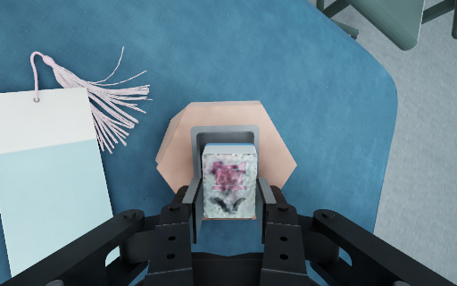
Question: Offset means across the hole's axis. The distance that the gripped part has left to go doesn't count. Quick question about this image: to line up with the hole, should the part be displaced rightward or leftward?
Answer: It should be displaced leftward.
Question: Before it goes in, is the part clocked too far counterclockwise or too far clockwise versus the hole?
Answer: clockwise
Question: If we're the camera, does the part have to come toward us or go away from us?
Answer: toward us
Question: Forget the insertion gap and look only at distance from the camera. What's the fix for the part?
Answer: Move it toward the camera.
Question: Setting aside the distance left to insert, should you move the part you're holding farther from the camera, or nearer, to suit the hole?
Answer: Nearer
